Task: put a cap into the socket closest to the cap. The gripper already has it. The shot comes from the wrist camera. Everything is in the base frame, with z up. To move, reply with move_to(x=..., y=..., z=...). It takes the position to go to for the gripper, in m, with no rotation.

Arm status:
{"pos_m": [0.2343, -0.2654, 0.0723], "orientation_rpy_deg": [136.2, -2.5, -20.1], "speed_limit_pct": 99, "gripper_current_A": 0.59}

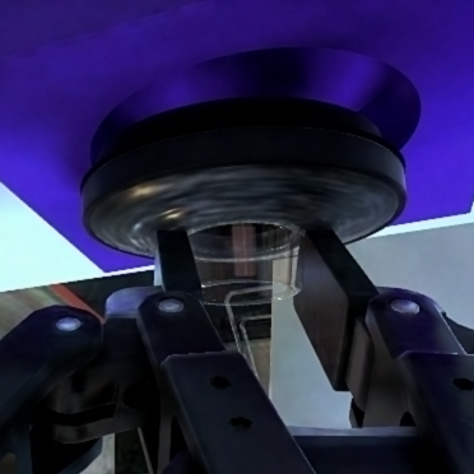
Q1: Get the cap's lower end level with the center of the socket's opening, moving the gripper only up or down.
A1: move_to(x=0.2343, y=-0.2654, z=0.0665)
